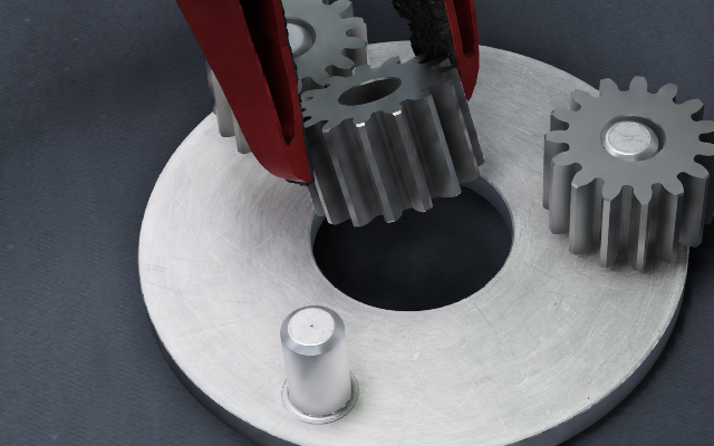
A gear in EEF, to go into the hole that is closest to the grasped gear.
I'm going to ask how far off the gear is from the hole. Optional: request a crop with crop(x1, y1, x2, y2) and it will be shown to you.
crop(250, 30, 630, 410)
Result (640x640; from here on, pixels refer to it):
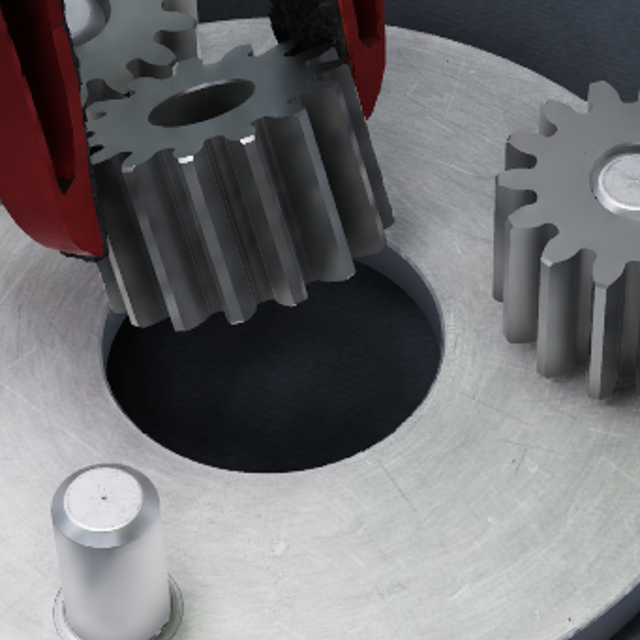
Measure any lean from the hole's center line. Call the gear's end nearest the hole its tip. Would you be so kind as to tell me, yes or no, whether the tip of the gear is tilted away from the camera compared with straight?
No
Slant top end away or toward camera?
toward
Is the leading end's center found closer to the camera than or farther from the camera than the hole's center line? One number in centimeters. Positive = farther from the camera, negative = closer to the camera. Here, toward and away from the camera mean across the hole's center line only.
-0.32
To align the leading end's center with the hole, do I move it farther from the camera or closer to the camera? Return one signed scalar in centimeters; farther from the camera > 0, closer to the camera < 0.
0.32
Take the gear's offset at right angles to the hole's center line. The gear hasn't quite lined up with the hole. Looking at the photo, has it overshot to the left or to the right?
It has overshot to the left.
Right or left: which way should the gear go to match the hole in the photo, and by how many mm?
Right, 2.1 mm
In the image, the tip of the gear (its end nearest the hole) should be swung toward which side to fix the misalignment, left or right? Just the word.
left
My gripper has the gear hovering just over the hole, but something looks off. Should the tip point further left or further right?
Further left.
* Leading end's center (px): (252, 261)
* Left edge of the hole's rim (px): (100, 347)
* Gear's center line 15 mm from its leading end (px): (222, 167)
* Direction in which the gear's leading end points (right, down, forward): [0.29, 0.88, 0.38]
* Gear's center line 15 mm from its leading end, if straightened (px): (247, 190)
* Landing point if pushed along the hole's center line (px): (258, 354)
